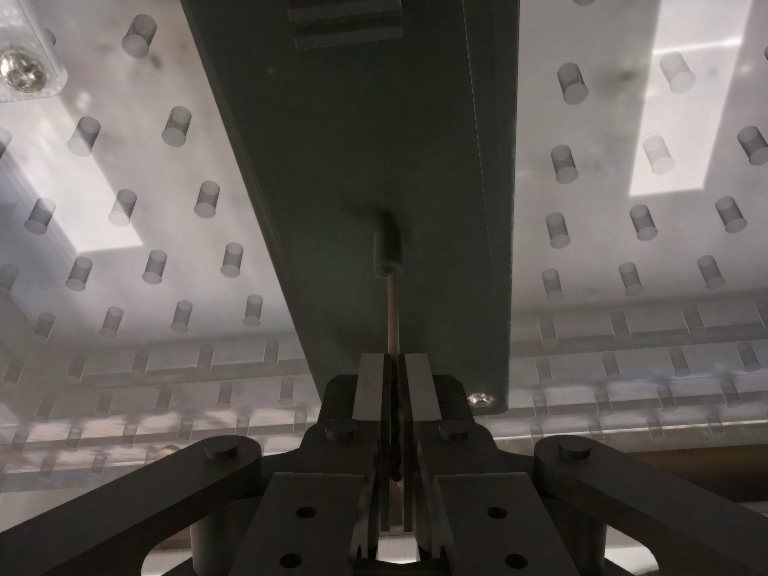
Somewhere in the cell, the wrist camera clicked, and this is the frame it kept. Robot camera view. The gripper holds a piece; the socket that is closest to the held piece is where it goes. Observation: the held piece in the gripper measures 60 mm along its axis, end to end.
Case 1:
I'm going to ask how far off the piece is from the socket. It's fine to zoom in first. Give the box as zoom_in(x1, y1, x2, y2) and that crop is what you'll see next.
zoom_in(300, 180, 500, 380)
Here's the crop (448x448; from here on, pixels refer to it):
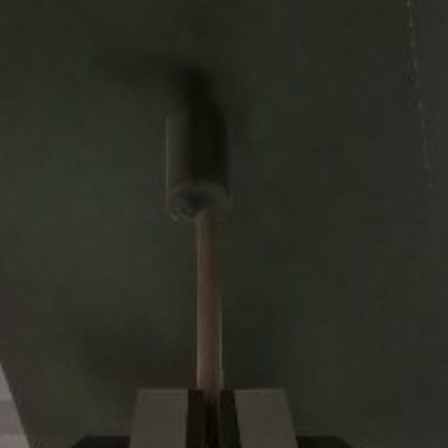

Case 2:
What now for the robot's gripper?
Tilt the piece's tail end 7° away from the viewer, pivoting on its leading end. Shift the piece 1.0 mm to the left and 5.5 mm away from the viewer. Then slide it straight in.

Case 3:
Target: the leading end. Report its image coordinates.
(207, 216)

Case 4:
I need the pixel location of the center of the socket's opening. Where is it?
(199, 205)

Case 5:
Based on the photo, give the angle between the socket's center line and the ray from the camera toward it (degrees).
47

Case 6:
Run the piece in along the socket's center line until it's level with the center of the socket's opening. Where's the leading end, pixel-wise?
(206, 172)
